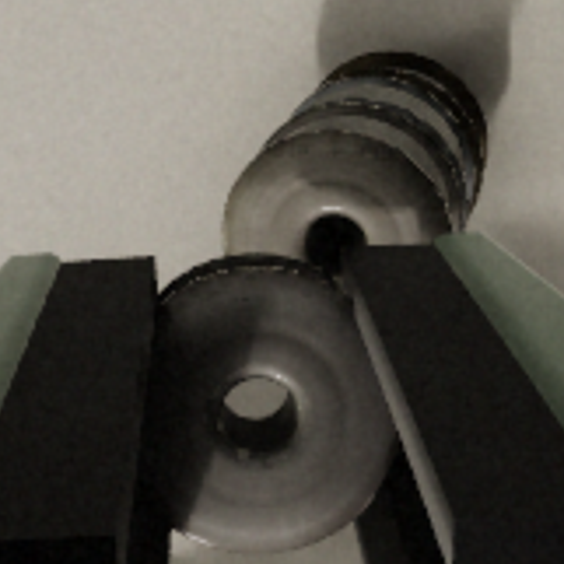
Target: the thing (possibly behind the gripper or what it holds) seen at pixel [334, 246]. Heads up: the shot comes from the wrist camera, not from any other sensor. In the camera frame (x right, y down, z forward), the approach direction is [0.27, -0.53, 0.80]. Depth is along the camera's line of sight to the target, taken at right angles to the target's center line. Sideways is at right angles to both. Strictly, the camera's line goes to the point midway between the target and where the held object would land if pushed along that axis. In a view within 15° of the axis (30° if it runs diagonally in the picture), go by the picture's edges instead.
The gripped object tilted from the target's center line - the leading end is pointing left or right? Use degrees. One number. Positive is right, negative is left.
-7
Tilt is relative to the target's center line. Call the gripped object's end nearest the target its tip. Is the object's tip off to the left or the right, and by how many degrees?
The left, 7°
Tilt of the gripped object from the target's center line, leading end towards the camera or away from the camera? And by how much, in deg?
20° away
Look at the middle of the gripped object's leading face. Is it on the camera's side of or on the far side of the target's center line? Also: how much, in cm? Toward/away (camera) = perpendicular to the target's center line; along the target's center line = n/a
0.66 cm to the far side
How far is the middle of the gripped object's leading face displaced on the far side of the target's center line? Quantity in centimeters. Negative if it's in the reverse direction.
+0.66
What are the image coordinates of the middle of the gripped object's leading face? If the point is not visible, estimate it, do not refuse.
(254, 384)
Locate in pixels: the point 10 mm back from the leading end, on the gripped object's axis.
(258, 411)
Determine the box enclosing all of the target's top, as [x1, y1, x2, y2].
[220, 131, 452, 353]
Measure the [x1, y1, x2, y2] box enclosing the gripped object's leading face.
[122, 252, 385, 510]
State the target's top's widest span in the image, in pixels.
236
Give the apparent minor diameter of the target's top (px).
214
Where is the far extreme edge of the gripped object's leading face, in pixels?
(202, 501)
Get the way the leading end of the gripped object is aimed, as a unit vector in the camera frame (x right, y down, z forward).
[0.03, -0.31, 0.95]
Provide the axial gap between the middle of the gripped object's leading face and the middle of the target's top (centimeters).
1.84
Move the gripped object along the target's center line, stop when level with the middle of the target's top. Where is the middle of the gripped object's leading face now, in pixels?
(297, 298)
